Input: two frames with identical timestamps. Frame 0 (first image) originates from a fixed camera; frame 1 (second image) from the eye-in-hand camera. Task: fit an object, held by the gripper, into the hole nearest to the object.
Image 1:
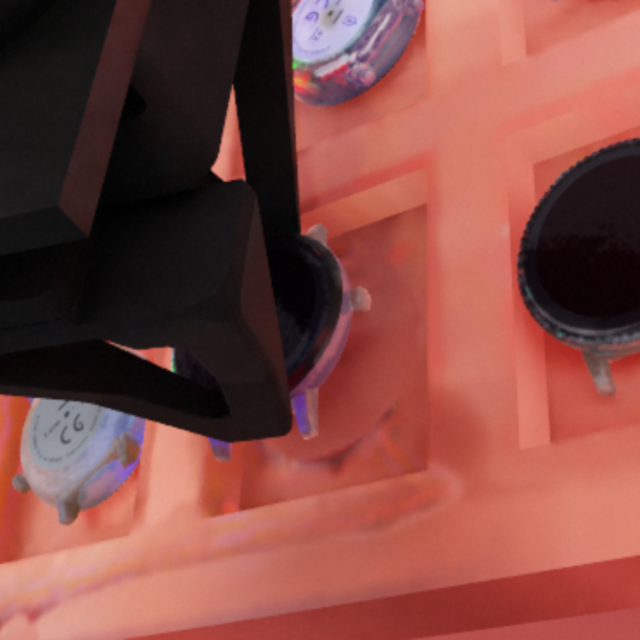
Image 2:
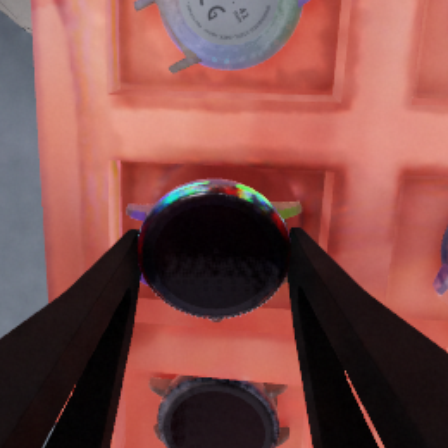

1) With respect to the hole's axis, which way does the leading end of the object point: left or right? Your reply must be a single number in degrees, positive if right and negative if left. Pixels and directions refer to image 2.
-4
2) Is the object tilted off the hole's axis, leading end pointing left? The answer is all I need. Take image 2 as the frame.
yes
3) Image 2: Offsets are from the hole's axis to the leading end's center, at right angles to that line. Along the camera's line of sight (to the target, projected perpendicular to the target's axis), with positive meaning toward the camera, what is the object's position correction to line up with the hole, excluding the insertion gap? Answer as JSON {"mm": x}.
{"mm": -7}
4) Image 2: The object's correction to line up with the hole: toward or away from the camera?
Away
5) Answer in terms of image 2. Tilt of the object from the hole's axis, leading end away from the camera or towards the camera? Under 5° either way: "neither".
neither
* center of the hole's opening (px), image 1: [316, 341]
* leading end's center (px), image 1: [280, 344]
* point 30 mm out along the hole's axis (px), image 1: [218, 279]
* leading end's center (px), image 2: [214, 235]
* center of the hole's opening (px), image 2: [215, 250]
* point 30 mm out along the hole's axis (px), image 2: [203, 321]
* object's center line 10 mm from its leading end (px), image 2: [213, 256]
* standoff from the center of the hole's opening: 0.003 m
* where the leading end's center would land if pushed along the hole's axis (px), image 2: [215, 229]
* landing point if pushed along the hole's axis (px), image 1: [290, 349]
